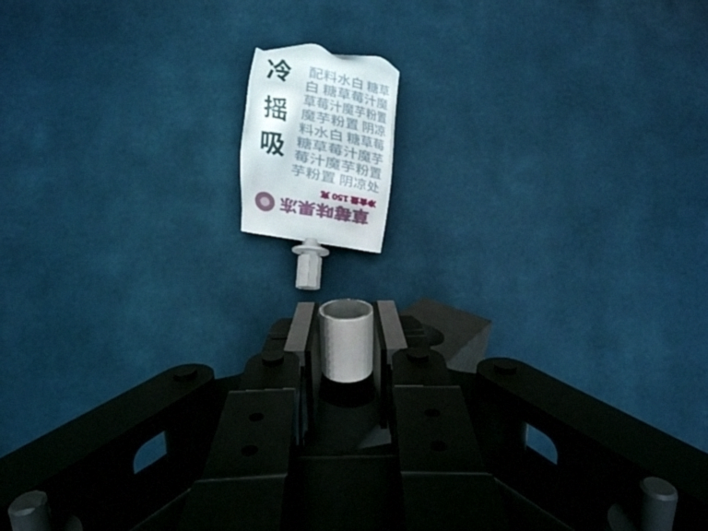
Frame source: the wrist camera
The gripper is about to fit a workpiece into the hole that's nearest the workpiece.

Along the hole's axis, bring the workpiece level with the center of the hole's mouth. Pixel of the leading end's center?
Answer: x=344, y=391
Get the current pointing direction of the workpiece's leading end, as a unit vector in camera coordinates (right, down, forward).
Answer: [0.01, 0.95, 0.32]
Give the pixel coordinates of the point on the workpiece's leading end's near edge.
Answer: x=345, y=383
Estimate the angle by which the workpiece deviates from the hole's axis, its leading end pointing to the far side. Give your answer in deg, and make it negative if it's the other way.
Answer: -1.0
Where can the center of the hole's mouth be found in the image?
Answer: x=345, y=388
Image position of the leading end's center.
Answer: x=347, y=369
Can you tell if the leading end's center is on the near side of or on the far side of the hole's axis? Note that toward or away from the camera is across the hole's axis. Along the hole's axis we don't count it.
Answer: Near side
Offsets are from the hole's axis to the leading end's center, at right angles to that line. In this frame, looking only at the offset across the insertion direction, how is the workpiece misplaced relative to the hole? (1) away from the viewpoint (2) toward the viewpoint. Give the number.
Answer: 2
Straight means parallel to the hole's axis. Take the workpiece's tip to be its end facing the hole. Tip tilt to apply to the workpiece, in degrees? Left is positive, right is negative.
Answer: +7.1°
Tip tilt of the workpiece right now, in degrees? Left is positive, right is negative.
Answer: -7.1°
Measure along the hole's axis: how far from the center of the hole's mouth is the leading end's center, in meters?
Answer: 0.0080 m
